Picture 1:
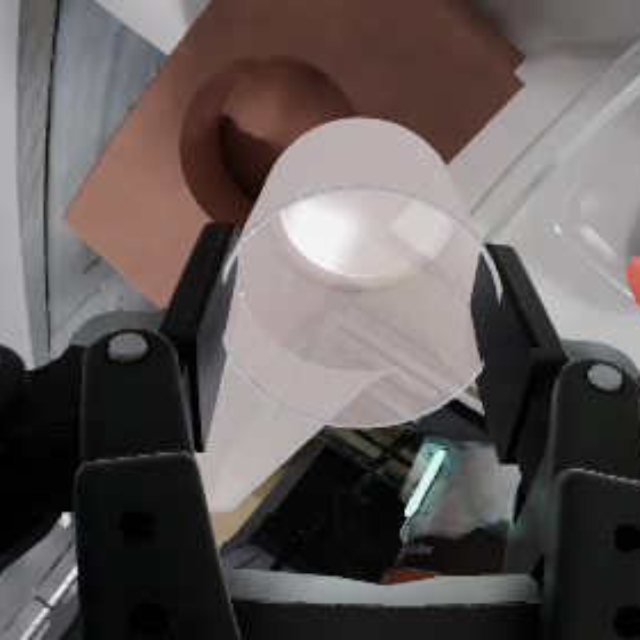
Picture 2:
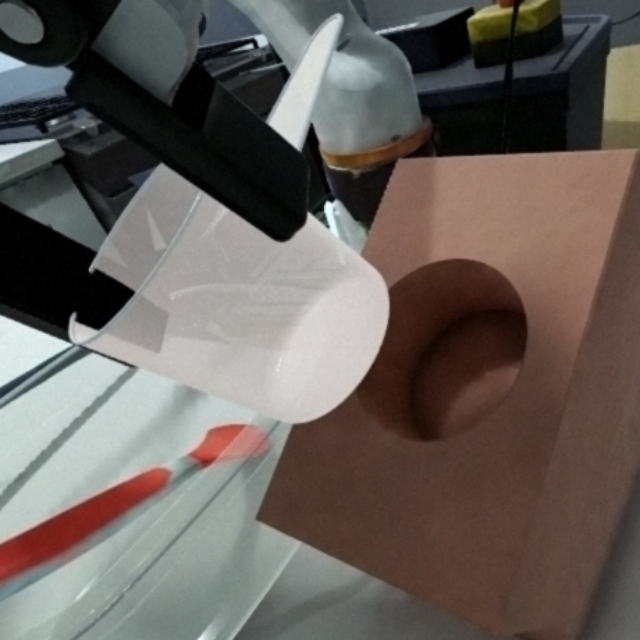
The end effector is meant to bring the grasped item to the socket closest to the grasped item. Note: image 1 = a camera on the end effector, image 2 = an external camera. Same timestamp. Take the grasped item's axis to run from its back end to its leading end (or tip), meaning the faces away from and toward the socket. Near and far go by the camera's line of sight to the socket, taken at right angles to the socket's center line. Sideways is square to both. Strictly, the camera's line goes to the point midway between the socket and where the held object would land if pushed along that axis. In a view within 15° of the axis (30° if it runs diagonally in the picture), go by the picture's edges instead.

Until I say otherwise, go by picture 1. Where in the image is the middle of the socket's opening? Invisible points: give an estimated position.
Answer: (267, 150)

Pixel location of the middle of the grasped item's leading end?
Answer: (359, 206)

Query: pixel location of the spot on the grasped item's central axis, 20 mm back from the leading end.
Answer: (359, 245)

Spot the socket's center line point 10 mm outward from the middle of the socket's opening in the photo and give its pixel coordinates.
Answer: (255, 156)

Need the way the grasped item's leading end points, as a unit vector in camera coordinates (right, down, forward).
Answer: [-0.05, -0.52, 0.85]

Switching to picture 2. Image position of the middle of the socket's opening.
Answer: (433, 345)

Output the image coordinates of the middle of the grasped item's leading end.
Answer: (330, 344)

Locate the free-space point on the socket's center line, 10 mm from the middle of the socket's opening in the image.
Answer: (412, 328)

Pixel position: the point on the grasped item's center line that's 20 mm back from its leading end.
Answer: (263, 305)

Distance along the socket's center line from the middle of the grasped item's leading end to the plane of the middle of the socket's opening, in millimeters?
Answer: 6.3 mm

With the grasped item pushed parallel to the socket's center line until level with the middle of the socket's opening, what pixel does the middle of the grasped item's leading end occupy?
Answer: (345, 353)

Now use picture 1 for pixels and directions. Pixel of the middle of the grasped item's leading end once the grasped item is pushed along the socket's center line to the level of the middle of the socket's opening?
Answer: (363, 200)

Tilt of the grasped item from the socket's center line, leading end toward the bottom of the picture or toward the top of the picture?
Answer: Up

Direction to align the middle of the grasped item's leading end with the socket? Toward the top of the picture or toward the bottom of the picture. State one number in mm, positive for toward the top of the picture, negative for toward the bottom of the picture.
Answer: 12.4

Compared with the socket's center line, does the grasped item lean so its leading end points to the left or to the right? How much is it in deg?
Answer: 7 deg left

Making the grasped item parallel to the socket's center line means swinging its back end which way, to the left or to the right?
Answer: Left

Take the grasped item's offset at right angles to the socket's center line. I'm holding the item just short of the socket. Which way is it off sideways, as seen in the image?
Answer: Right.

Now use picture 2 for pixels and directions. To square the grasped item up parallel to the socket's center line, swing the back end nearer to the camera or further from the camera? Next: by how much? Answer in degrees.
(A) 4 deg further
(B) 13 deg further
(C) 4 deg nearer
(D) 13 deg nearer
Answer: D
